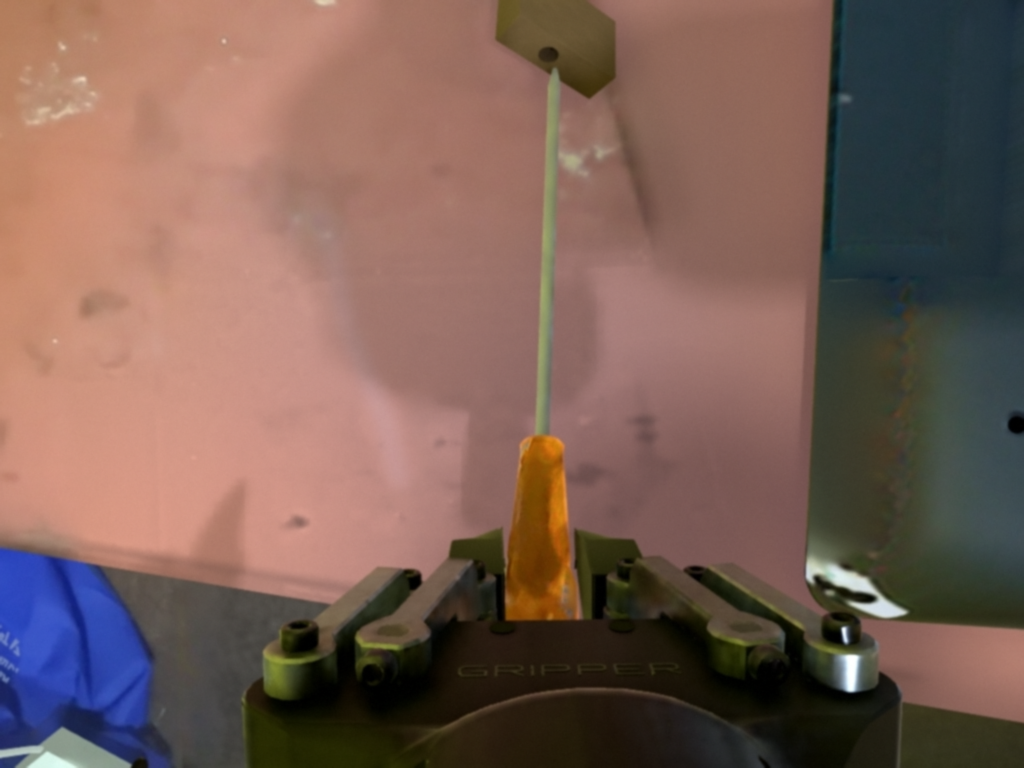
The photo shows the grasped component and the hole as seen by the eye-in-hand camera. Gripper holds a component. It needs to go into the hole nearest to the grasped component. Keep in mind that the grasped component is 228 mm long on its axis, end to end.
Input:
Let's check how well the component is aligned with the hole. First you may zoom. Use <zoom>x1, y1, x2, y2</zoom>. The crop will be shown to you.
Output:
<zoom>510, 30, 620, 140</zoom>
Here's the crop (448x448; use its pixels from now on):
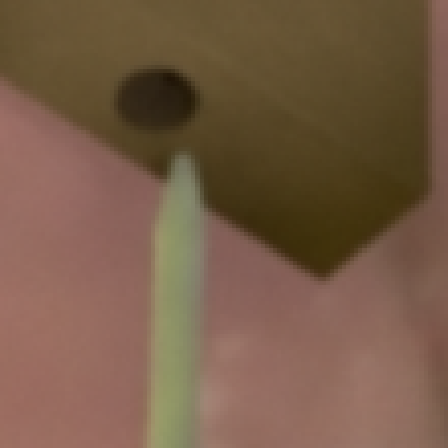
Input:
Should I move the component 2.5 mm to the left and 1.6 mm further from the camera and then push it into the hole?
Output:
Yes. It's already straight, so go ahead.
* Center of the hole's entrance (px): [156, 100]
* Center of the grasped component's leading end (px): [183, 160]
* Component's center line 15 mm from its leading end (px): [178, 297]
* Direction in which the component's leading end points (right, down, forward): [0.05, -0.93, 0.38]
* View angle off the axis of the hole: 44°
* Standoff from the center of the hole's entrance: 8.4 mm
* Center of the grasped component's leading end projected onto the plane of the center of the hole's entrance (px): [185, 87]
